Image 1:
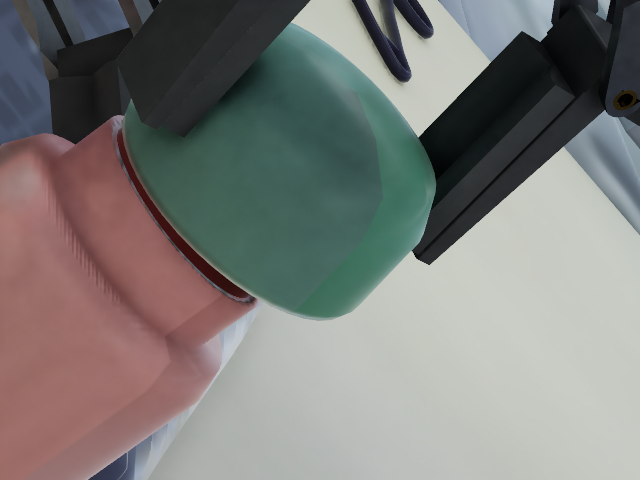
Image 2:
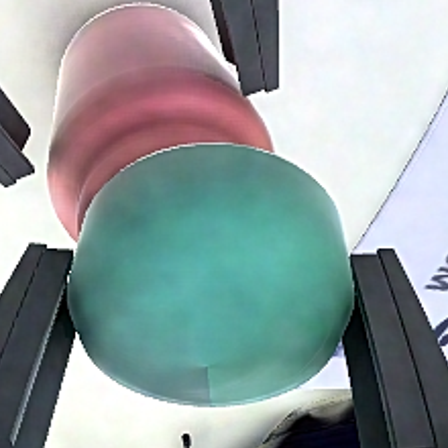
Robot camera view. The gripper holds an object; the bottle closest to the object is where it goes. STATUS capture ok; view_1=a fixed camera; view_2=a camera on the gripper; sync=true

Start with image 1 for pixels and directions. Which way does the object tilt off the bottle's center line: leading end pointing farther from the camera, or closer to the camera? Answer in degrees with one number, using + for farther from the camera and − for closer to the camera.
10
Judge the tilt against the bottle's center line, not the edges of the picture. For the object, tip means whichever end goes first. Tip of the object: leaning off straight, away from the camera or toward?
Away
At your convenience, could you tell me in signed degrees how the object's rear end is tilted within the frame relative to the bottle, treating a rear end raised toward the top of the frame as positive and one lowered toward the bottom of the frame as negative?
+8°
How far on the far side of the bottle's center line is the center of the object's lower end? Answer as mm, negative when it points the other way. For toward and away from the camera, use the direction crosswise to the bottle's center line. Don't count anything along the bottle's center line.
6.3
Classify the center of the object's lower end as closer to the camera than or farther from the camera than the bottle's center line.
Farther
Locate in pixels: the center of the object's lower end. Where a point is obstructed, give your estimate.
x=240, y=207
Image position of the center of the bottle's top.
x=186, y=211
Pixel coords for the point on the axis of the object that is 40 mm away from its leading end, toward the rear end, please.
x=353, y=94
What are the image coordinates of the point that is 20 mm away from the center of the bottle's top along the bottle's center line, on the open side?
x=253, y=162
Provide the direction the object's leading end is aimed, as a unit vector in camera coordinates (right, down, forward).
[-0.66, 0.64, 0.39]
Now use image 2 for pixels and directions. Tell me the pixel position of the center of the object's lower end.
x=212, y=246
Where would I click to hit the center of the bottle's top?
x=174, y=228
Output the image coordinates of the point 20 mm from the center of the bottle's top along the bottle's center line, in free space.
x=185, y=275
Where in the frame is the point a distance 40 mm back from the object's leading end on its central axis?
x=207, y=363
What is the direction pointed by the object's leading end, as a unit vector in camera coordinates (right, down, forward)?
[0.13, -0.55, 0.83]
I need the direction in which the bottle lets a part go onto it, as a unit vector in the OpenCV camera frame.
[-0.10, -0.52, 0.85]
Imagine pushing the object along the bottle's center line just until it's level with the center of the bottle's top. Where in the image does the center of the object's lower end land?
x=205, y=225
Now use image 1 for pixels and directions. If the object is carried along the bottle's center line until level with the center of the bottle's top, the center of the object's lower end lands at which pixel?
x=208, y=230
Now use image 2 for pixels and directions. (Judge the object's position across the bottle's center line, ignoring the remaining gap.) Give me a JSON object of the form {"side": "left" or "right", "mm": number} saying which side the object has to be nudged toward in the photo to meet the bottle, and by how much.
{"side": "left", "mm": 9.1}
